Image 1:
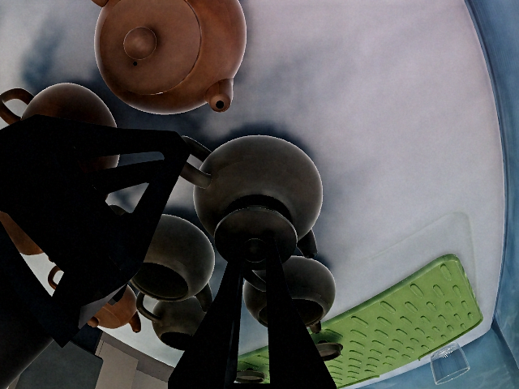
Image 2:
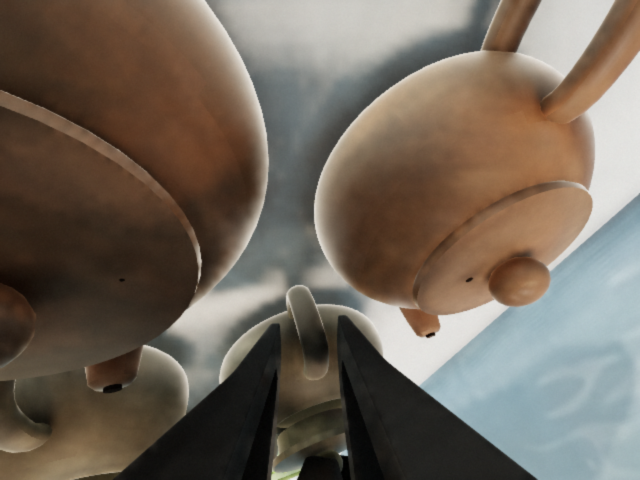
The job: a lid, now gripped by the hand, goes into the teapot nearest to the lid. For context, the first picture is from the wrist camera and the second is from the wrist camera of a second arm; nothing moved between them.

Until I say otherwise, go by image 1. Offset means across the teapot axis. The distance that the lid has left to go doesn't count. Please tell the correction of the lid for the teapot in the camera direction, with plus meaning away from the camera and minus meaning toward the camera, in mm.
-3 mm

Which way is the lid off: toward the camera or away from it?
Away from the camera, 3 mm.
